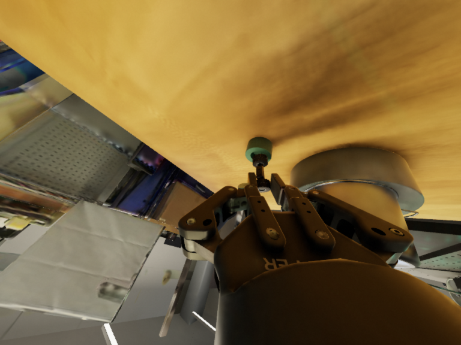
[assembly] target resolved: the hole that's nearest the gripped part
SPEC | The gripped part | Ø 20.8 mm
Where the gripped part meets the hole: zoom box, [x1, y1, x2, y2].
[210, 120, 310, 220]
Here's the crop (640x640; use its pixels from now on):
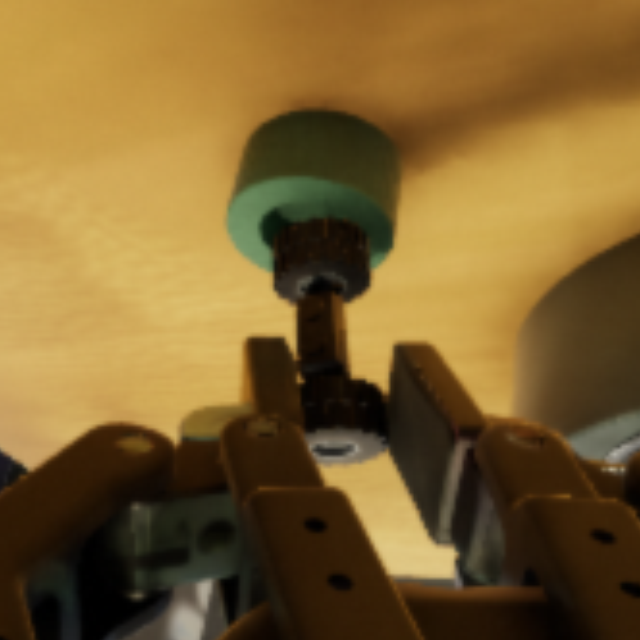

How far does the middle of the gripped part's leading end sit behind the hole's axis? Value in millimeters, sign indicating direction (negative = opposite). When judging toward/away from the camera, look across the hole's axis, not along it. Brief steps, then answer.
Leading end at (319, 242), hole at (307, 234)
Gap along the axis ≈ 3.6 mm
Pushed straight in, it lands at (321, 230)
Its miss has a component of 6.3 px toward the viewer
Scale that way ≈ 2.83 px/mm
Offset = 6.3 / 2.83 = 2.2 mm
Answer: -2.2

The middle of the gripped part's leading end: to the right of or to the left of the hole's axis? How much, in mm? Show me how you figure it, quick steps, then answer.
Leading end at (319, 242), hole at (307, 234)
Gap along the axis ≈ 3.6 mm
Pushed straight in, it lands at (321, 230)
Its miss has a component of 13.0 px to the right
Scale that way ≈ 4.56 px/mm
Offset = 13.0 / 4.56 = 2.9 mm
Answer: 2.9 mm right

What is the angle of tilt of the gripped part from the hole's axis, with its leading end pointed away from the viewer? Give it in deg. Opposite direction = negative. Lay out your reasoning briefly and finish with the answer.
If it were straight, the gripped part would be seen about 52° from end-on
It's seen about 55° from end-on
Its back end leans 55 - 52 = 3° away from the viewer, so its leading end points toward the viewer
Answer: -3

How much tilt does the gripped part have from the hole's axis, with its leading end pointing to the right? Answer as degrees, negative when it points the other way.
-12

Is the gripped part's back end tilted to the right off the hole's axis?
yes
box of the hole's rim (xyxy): [259, 201, 357, 263]
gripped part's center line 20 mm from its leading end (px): (324, 321)
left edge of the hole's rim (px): (259, 226)
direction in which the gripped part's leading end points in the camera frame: [0.05, -0.88, 0.48]
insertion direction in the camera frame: [0.25, -0.83, 0.49]
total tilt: 12°
